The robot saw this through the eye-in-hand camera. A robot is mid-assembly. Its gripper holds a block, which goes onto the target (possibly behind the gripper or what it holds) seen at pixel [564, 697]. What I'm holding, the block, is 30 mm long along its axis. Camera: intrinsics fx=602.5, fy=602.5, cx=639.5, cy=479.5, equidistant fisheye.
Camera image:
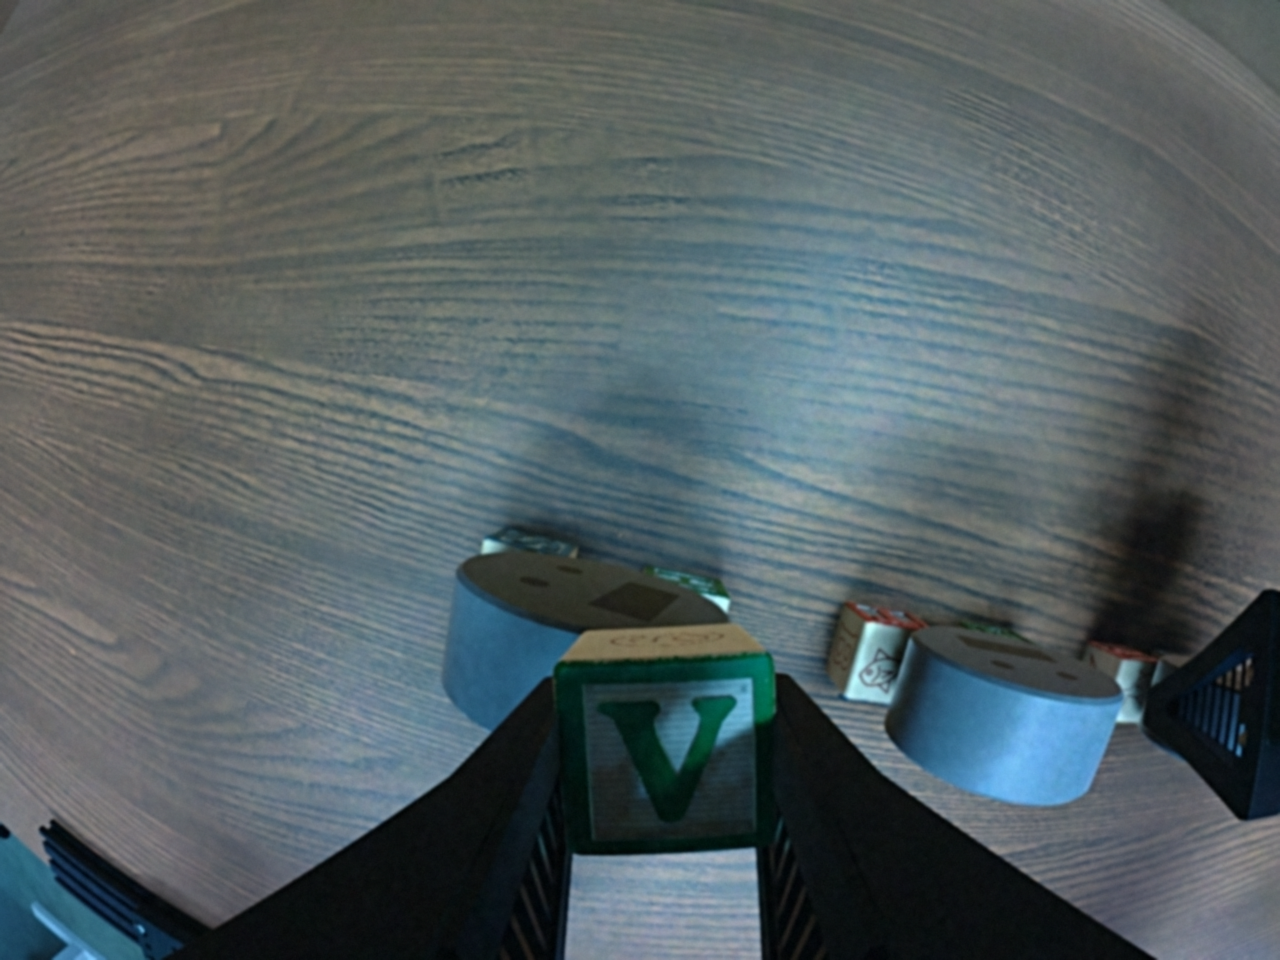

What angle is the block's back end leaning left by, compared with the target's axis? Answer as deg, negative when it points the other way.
2
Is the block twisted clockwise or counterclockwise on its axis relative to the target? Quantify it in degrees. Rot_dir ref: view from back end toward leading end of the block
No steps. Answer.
15° counterclockwise
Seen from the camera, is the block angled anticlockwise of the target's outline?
Yes
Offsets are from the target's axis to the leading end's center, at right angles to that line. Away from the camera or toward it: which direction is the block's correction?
Away from the camera.
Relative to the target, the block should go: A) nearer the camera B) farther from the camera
B
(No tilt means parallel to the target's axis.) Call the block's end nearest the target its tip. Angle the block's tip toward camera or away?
toward
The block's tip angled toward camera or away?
away
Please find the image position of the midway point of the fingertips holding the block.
(666, 705)
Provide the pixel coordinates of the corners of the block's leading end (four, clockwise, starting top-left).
(579, 630), (743, 622), (747, 774), (589, 782)
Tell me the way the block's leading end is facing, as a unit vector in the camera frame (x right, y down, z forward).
[0.03, 0.11, 0.99]
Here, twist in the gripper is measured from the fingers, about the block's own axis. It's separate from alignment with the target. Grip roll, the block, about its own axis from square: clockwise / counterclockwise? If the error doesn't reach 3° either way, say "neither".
neither
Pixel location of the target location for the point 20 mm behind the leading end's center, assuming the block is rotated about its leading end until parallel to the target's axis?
(666, 758)
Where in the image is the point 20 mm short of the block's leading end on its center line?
(666, 740)
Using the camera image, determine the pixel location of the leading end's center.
(665, 706)
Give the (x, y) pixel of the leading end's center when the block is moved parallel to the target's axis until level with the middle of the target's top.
(663, 668)
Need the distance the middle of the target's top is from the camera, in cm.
13.4 cm
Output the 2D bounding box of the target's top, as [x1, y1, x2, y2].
[516, 620, 618, 767]
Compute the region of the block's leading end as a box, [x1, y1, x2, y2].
[579, 622, 747, 782]
